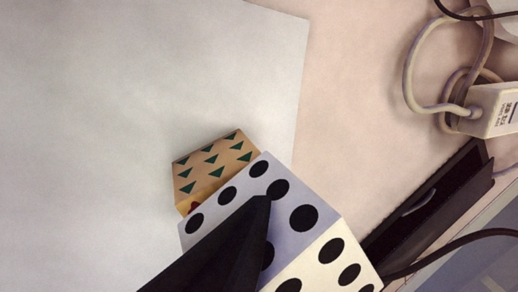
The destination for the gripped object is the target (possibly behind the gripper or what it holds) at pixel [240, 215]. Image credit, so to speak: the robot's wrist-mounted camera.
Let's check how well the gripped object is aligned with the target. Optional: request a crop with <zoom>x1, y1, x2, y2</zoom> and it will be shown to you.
<zoom>110, 52, 350, 292</zoom>
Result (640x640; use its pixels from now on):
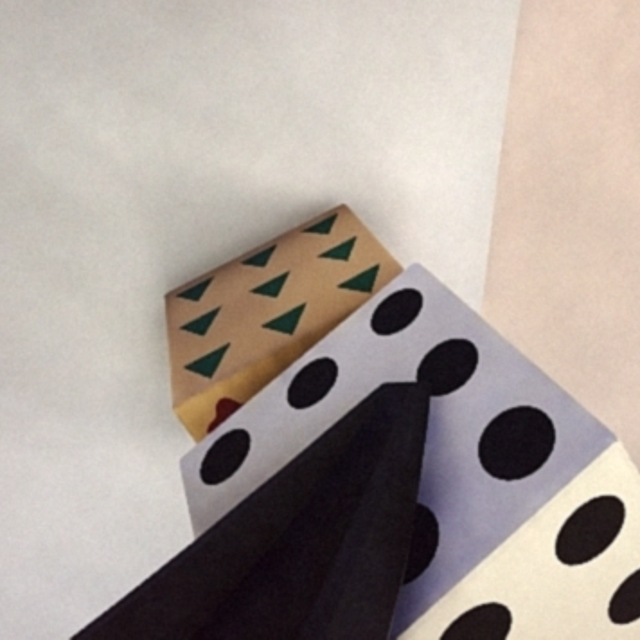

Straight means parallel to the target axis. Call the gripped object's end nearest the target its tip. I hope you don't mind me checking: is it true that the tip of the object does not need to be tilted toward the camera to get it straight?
Yes

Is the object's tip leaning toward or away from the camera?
It's leaning toward the camera.

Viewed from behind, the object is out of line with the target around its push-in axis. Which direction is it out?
Counterclockwise

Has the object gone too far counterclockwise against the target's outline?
Yes

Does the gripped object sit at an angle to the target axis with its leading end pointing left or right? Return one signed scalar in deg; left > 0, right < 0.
3.7

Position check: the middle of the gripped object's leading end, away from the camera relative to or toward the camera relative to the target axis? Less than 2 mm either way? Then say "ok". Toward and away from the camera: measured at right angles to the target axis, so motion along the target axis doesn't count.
Toward

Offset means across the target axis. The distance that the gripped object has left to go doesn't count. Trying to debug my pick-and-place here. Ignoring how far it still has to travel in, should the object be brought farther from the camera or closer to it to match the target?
Farther
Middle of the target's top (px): [348, 436]
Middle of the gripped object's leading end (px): [377, 438]
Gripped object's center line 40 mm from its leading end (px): [472, 588]
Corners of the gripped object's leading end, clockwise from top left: [174, 458], [414, 257], [534, 422], [345, 589]
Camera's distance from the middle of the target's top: 16.1 cm
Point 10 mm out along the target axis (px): [360, 463]
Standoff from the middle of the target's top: 13.6 mm
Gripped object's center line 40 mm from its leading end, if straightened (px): [455, 591]
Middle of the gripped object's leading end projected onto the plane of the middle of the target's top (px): [358, 401]
